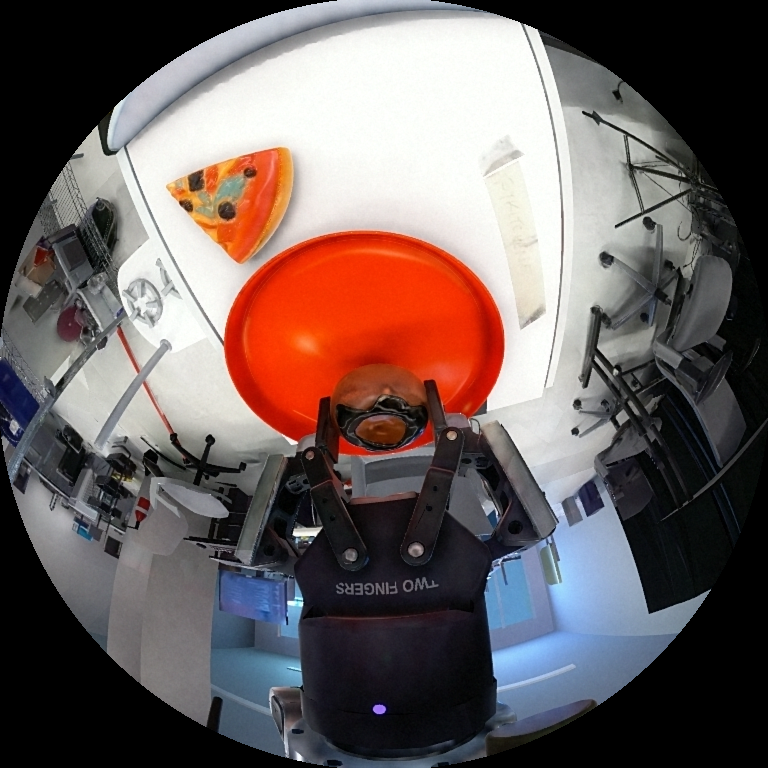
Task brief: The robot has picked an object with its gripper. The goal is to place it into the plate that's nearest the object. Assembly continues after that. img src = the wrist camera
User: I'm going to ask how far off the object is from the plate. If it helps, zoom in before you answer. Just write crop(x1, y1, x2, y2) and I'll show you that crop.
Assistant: crop(150, 110, 600, 560)
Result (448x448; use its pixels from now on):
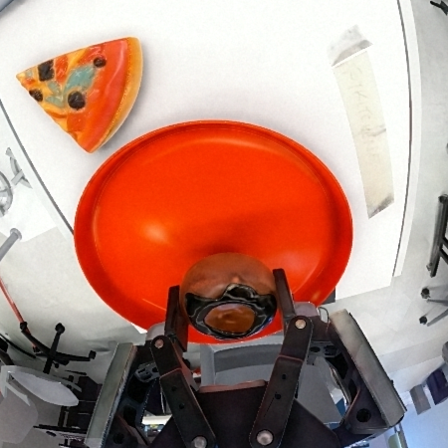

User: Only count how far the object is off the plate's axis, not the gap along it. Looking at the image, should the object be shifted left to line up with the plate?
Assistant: Yes

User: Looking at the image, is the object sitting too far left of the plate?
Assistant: No

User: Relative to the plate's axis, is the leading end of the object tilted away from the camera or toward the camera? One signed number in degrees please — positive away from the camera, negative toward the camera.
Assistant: -1

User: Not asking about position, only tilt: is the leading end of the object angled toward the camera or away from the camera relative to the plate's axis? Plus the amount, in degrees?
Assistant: toward, 1°

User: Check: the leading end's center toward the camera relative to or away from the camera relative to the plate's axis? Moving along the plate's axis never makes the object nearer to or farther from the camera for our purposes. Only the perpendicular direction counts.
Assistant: away

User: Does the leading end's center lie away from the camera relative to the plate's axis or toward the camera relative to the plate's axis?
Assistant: away

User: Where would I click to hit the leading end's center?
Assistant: [228, 286]

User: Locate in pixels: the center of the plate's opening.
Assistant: [213, 267]

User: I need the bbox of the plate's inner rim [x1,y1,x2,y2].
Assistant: [77, 123, 349, 342]

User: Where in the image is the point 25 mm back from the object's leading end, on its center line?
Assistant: [230, 317]

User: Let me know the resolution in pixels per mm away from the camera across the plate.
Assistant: 1.2

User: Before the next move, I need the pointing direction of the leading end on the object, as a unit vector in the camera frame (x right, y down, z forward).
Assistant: [-0.06, -0.69, 0.72]

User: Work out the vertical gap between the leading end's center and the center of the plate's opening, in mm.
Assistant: 7.9 mm

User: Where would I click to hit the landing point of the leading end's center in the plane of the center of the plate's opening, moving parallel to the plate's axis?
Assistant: [227, 277]

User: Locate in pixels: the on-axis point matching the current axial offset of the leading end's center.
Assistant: [213, 276]
